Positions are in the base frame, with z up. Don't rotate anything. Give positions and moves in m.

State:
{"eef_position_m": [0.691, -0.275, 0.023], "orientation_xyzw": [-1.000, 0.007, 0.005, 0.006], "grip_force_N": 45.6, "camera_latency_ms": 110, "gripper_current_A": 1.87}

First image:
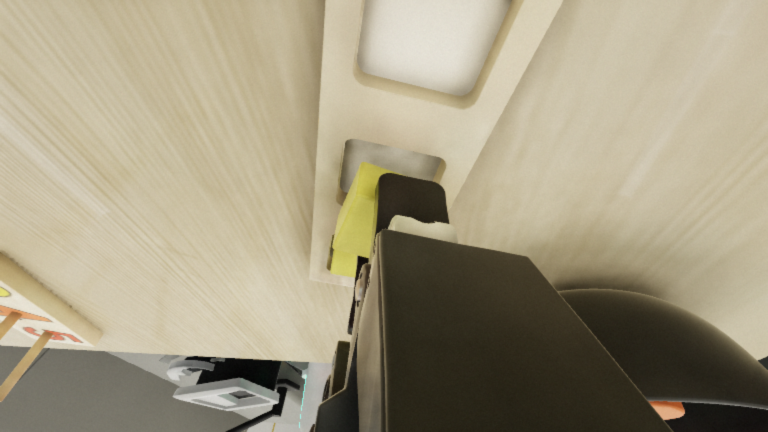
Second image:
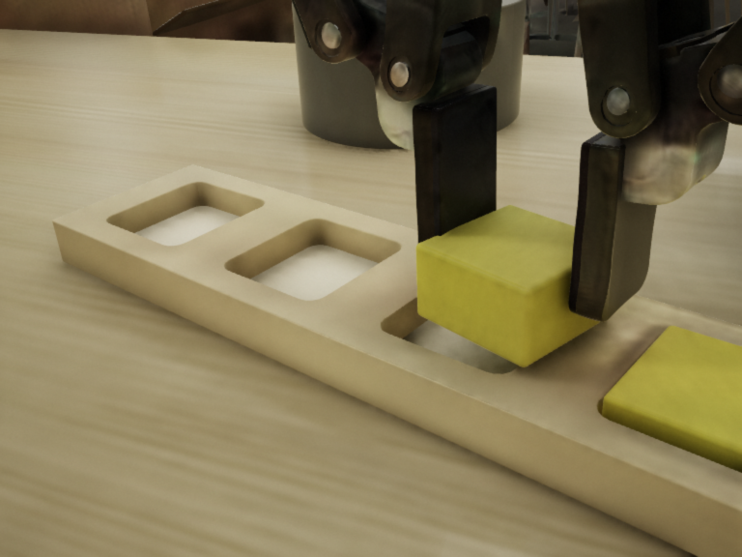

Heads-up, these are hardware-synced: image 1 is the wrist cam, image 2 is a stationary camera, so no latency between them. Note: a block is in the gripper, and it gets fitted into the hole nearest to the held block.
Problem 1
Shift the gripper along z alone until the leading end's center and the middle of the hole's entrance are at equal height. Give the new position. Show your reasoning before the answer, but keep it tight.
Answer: Now at [0.691, -0.275, 0.023]
Move by [0.000, 0.000, -0.001]
x: 0.691 + 0.000 = 0.691
y: -0.275 + 0.000 = -0.275
z: 0.023 - 0.001 = 0.022
=> [0.691, -0.275, 0.022]

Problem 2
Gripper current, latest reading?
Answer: 1.87 A
